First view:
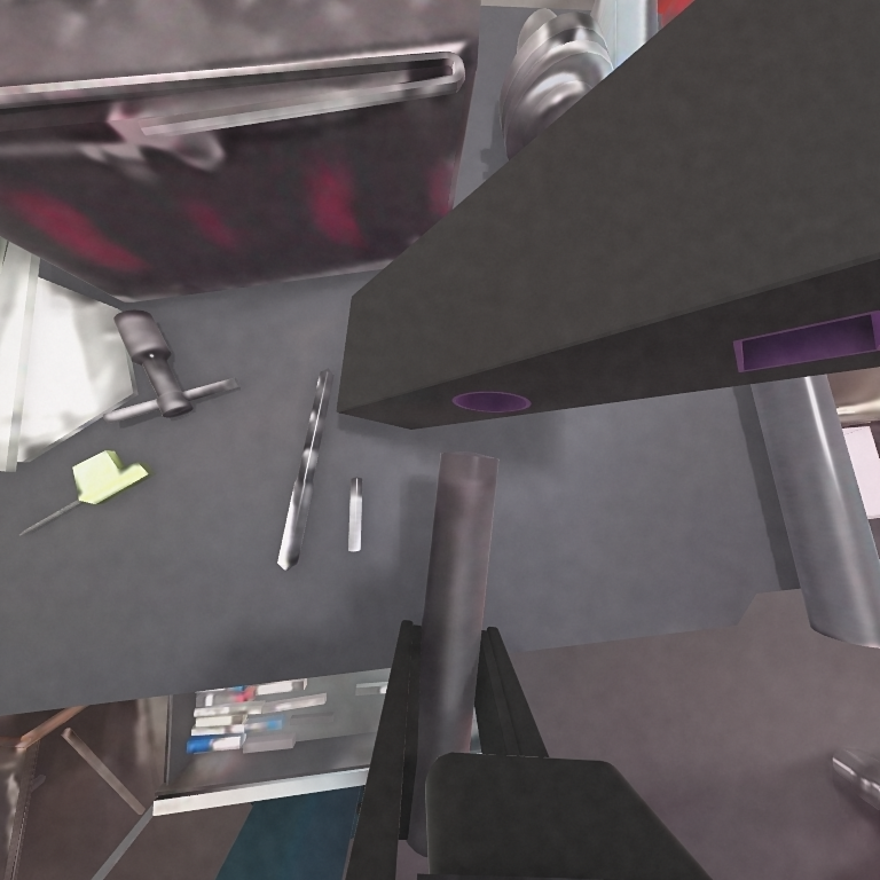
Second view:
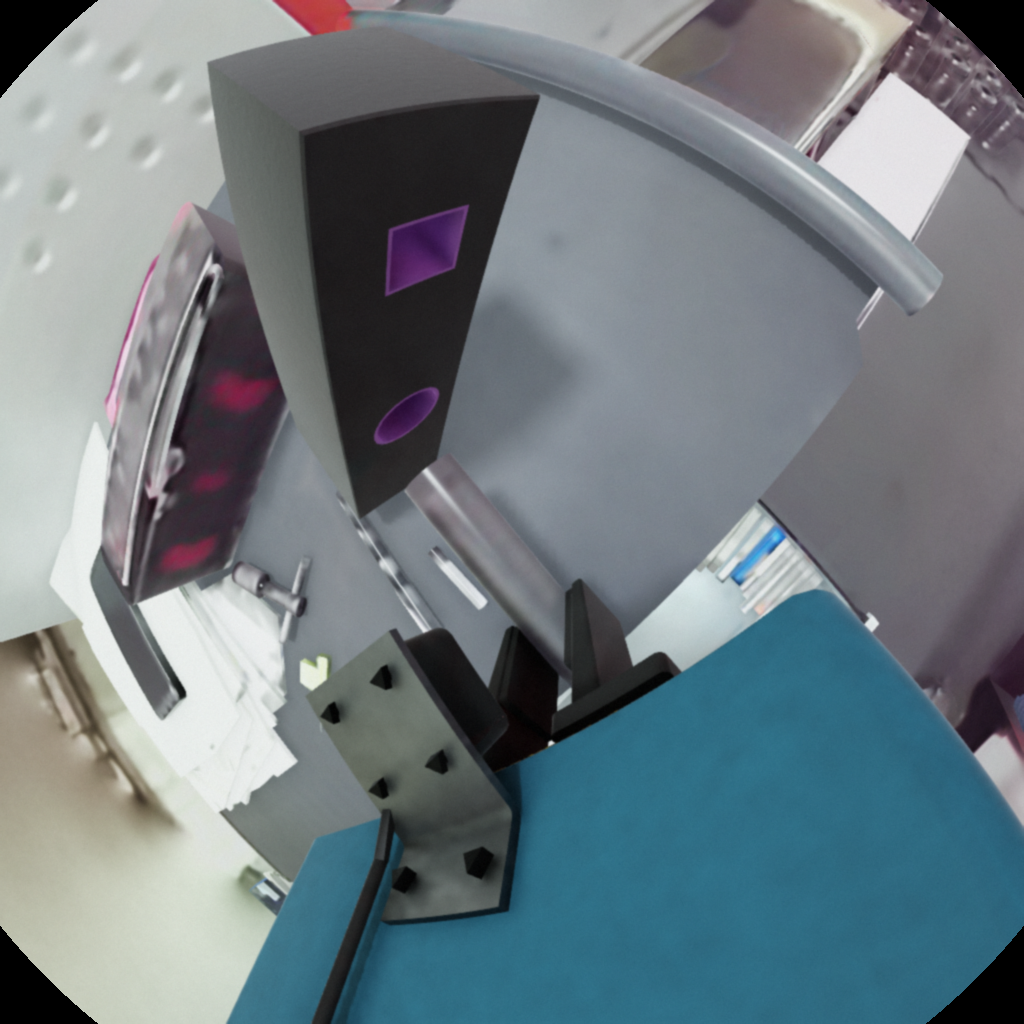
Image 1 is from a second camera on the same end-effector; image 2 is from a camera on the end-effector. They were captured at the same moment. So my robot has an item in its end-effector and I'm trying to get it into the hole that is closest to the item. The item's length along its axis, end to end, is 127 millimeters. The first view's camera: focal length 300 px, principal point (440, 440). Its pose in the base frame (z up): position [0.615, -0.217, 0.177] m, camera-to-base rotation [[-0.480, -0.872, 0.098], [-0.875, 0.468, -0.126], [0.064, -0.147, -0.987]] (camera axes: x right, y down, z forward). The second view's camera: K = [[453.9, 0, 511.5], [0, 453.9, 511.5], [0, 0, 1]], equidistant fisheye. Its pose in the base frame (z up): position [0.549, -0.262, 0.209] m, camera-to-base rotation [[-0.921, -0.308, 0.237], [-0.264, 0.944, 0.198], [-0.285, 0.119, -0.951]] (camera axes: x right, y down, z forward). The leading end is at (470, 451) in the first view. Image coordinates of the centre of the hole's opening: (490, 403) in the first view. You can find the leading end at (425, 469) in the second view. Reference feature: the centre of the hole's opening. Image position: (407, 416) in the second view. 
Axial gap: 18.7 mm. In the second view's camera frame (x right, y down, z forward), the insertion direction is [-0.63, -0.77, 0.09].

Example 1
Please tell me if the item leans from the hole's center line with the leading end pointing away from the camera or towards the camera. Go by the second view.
towards
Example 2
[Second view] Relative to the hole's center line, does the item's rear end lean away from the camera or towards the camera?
away
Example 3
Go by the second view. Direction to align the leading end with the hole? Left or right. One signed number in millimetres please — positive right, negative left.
6.3
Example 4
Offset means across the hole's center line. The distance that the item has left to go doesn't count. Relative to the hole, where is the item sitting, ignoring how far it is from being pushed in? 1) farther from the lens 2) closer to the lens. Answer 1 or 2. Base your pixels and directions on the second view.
1
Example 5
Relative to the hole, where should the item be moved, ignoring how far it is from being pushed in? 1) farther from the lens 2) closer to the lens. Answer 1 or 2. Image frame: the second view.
2
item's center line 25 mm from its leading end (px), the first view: (462, 522)
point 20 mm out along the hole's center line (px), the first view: (488, 457)
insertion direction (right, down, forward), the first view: [0.08, -0.99, 0.15]
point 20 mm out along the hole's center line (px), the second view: (440, 459)
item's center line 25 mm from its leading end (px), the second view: (471, 526)
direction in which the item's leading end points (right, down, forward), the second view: [-0.63, -0.77, -0.02]
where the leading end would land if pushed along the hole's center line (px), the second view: (394, 429)
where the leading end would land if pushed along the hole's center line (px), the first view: (473, 401)
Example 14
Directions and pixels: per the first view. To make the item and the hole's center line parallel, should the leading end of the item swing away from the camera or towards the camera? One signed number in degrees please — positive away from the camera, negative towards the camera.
6
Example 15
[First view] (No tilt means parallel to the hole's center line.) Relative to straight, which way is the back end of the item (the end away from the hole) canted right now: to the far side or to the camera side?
Far side
